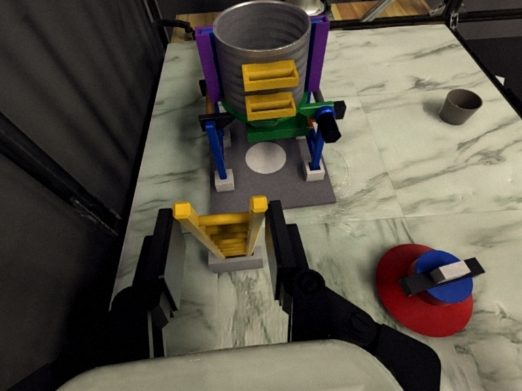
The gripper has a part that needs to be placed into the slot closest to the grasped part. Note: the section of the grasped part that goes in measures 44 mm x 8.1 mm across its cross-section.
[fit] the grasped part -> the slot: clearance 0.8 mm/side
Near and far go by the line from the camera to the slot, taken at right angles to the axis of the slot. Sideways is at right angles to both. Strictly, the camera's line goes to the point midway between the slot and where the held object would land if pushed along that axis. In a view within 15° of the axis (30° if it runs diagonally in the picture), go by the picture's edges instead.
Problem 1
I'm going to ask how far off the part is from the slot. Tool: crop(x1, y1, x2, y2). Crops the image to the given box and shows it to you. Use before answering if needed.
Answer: crop(180, 160, 320, 300)
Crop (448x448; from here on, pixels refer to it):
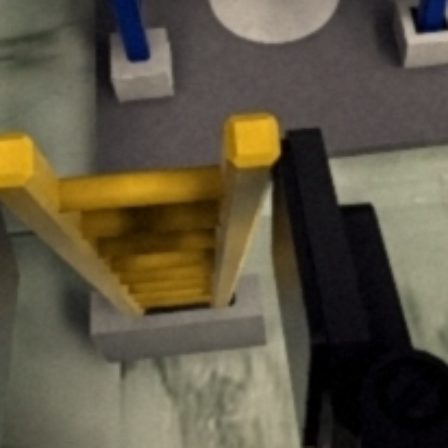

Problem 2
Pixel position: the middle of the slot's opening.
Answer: [182, 300]

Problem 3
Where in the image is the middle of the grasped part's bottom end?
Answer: [177, 304]

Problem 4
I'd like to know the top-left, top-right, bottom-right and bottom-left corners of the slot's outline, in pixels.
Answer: [130, 295], [234, 284], [235, 305], [130, 317]

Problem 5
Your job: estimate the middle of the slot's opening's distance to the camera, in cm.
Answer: 39.0 cm

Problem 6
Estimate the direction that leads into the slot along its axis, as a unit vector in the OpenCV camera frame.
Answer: [0.04, 0.53, 0.85]

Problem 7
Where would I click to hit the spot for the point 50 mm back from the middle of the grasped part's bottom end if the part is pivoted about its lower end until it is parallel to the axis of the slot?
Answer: [161, 258]

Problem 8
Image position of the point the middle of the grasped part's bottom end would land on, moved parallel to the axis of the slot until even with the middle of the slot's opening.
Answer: [178, 307]

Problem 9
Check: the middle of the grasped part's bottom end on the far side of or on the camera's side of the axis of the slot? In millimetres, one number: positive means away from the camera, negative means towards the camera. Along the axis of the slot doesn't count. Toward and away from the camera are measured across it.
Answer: -2.3

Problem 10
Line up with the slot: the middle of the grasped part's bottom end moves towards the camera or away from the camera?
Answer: Away

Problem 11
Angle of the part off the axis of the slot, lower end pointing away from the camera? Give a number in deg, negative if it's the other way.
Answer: +16

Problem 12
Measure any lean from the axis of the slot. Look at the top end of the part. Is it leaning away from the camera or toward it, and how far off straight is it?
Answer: Toward the camera, 16 degrees
